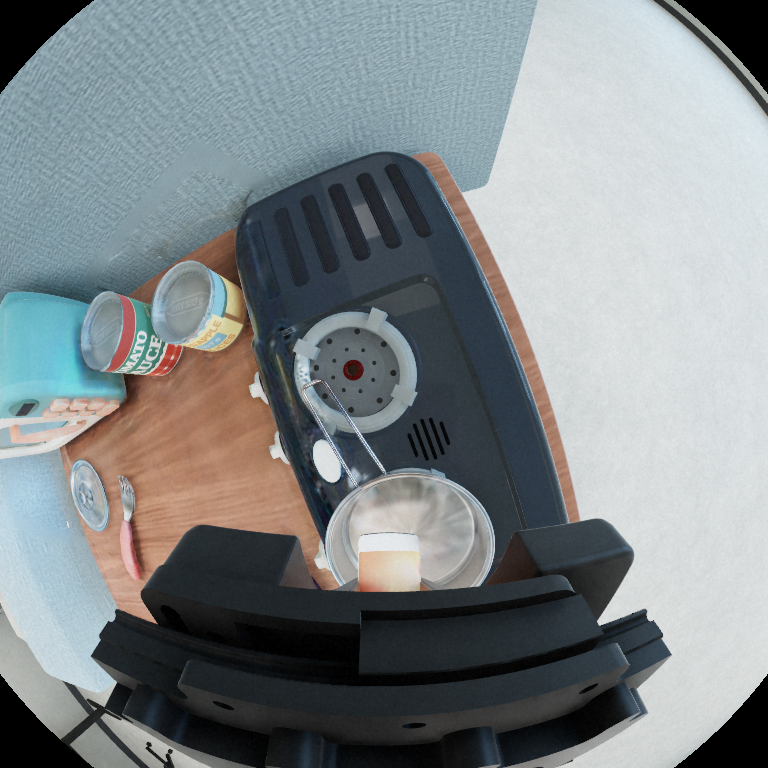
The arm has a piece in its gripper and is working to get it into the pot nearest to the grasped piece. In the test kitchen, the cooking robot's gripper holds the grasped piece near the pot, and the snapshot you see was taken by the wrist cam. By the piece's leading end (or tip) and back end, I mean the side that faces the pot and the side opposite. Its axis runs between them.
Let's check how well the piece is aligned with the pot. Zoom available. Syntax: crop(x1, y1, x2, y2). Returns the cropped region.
crop(220, 390, 590, 760)
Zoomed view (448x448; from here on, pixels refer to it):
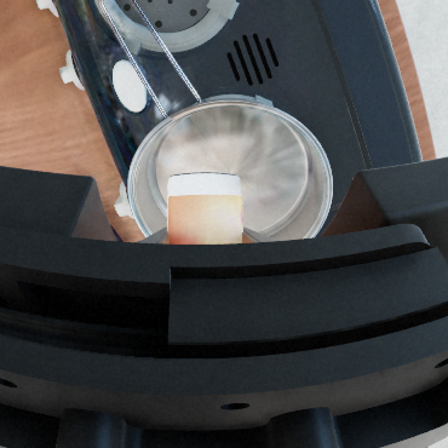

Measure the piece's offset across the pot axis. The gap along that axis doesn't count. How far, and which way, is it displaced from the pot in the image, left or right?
10 mm left

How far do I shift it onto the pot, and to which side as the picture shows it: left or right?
10 mm to the right

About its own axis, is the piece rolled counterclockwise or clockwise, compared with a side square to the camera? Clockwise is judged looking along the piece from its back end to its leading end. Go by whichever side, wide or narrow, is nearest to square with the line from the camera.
clockwise

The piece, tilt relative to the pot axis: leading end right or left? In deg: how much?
left, 8 degrees

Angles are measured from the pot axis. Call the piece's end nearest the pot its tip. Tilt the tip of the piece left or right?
Right

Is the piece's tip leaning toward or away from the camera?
It's leaning toward the camera.

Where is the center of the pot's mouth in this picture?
[230, 198]

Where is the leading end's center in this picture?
[203, 225]

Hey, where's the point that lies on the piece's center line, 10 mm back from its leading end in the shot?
[203, 241]

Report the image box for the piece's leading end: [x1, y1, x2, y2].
[168, 170, 239, 268]

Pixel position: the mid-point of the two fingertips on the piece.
[201, 235]

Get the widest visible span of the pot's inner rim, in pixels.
193 px

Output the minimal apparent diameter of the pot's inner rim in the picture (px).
165 px

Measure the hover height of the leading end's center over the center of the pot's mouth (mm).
24 mm

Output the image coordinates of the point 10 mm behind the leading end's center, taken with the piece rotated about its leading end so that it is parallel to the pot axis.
[200, 237]

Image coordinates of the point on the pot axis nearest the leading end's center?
[228, 224]

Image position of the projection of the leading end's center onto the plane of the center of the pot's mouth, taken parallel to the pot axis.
[207, 199]
